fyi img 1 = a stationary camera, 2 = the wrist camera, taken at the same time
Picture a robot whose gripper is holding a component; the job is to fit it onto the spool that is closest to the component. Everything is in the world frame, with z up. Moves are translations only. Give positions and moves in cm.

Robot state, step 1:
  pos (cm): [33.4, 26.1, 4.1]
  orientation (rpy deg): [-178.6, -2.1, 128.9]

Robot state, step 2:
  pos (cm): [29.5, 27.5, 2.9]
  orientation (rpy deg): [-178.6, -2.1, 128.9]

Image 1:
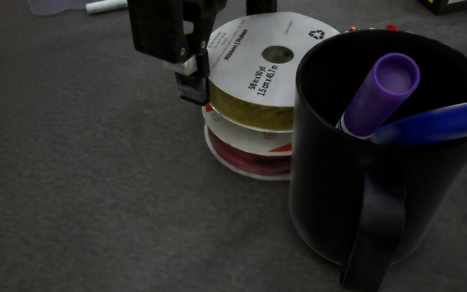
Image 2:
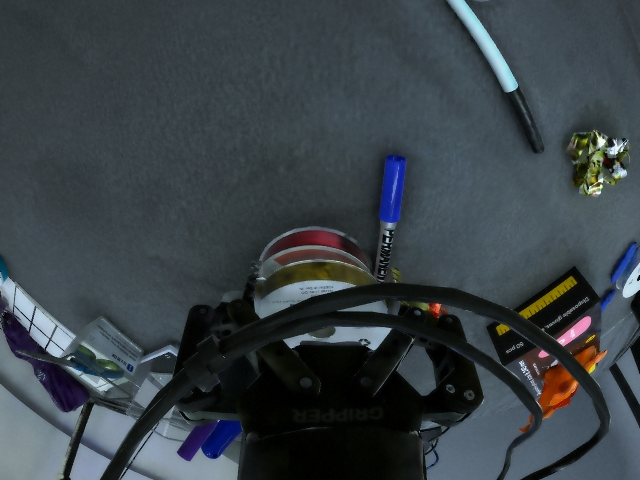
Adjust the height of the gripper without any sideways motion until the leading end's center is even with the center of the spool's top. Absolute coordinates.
[29.5, 27.5, 1.6]
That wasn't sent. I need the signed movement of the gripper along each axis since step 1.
[-3.9, 1.4, -1.2]
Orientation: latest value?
[-178.6, -2.1, 128.9]
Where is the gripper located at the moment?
[29.5, 27.5, 2.9]
